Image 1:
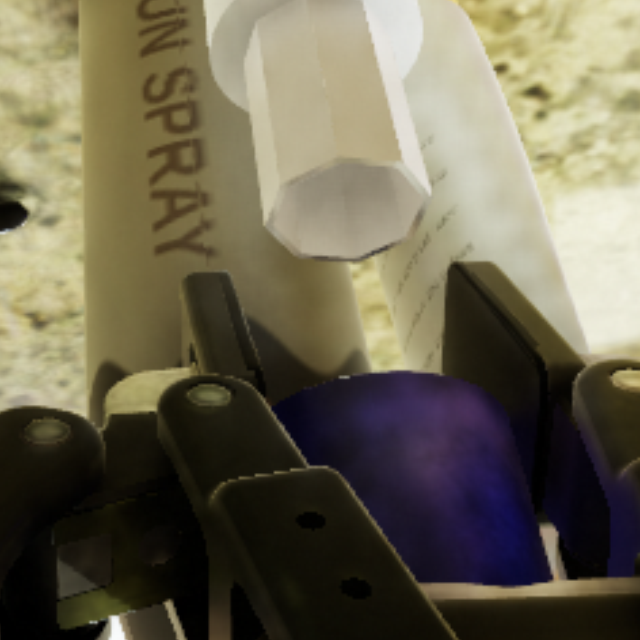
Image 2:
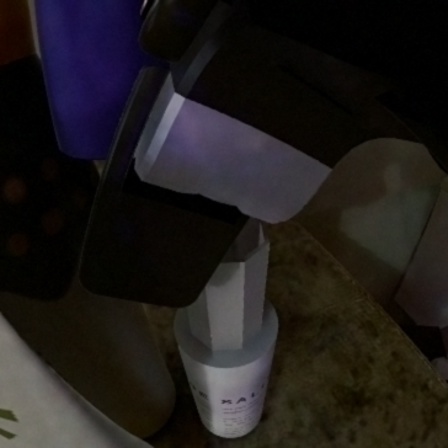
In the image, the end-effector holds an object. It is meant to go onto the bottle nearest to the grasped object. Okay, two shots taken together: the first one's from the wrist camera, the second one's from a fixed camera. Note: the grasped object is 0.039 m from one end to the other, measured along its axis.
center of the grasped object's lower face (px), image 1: (372, 442)
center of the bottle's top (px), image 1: (347, 212)
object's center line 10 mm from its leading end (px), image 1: (386, 512)
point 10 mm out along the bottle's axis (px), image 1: (358, 267)
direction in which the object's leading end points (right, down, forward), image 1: [-0.01, -0.73, 0.68]
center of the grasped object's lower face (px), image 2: (150, 121)
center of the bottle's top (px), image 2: (221, 232)
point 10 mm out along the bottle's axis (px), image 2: (220, 197)
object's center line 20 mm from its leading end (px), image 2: (142, 18)
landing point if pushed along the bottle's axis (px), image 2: (169, 242)
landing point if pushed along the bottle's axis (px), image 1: (340, 269)
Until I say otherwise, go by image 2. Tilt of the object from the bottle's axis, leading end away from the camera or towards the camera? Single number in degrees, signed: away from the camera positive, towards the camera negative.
1
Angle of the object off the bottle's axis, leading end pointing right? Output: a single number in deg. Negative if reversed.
-1
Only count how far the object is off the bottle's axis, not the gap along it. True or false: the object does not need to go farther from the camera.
False
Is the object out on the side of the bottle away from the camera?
No
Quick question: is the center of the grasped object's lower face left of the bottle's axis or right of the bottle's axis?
left
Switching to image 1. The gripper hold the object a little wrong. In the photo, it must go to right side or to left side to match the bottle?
Right side
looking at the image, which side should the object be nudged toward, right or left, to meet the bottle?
right
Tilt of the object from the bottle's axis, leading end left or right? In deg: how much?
left, 1 degree
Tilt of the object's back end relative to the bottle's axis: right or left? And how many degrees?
right, 1 degree
